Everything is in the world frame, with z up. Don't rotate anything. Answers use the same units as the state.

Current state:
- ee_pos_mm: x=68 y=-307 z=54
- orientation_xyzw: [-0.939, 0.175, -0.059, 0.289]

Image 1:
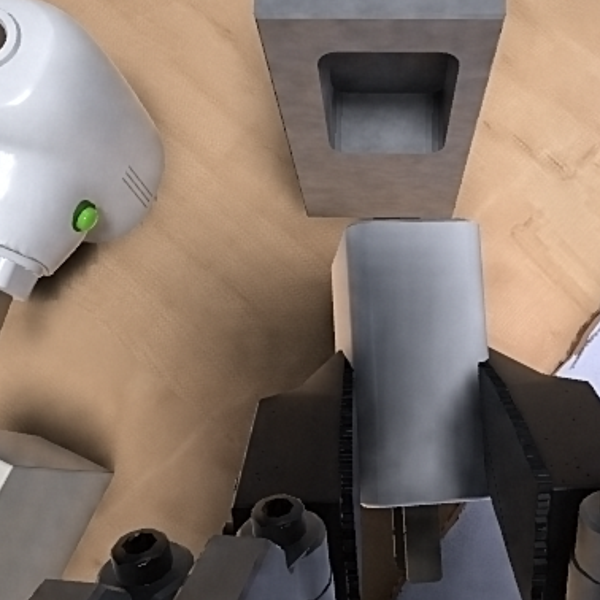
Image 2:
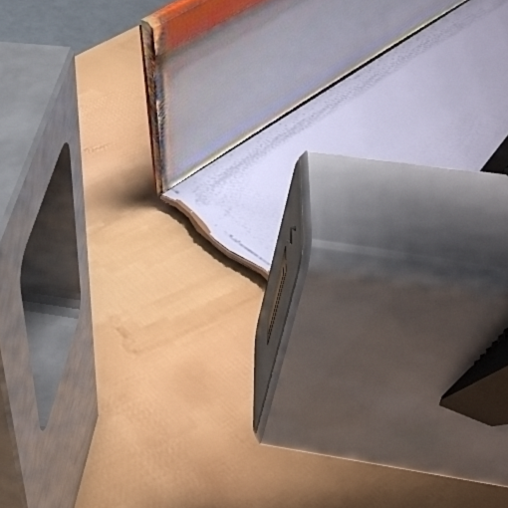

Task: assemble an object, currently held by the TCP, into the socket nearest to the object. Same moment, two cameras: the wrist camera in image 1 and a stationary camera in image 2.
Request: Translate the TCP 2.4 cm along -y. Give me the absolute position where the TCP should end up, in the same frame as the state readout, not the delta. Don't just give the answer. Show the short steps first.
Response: Now at x=68 y=-307 z=54
Move by x=0 y=-24 z=0
x: 68 + 0 = 68
y: -307 - 24 = -331
z: 54 + 0 = 54
So: x=68 y=-331 z=54
